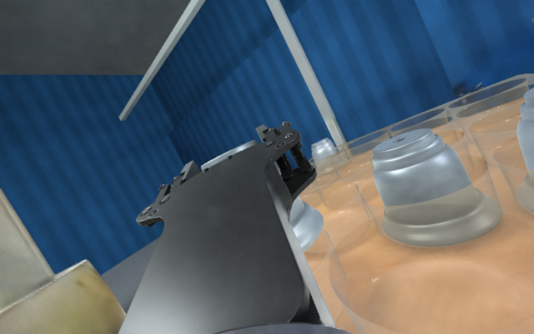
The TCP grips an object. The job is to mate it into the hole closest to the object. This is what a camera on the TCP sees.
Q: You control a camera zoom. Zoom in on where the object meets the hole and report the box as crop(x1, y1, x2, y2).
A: crop(210, 64, 480, 334)
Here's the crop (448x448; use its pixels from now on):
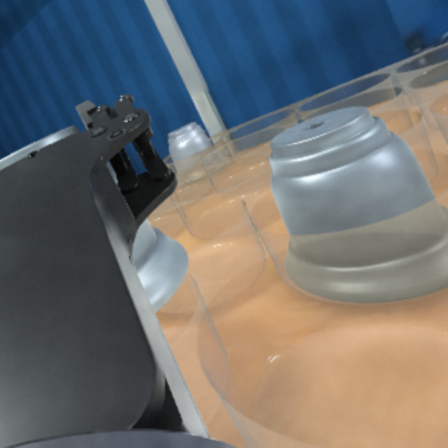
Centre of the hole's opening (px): [108, 318]
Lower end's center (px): [104, 291]
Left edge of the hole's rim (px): [21, 369]
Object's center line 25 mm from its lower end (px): [82, 248]
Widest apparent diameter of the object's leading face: 188 px
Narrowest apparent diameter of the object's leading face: 77 px
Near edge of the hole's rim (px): [134, 372]
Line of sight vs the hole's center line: 64°
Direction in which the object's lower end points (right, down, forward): [0.45, 0.89, 0.09]
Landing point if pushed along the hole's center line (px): [119, 319]
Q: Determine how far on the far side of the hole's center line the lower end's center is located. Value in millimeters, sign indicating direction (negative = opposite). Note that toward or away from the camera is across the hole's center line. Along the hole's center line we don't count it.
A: -7.5
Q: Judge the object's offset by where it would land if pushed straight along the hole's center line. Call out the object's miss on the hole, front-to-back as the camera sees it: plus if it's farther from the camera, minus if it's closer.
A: -7.5 mm
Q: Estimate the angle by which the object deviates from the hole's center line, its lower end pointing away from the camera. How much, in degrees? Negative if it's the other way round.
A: 0
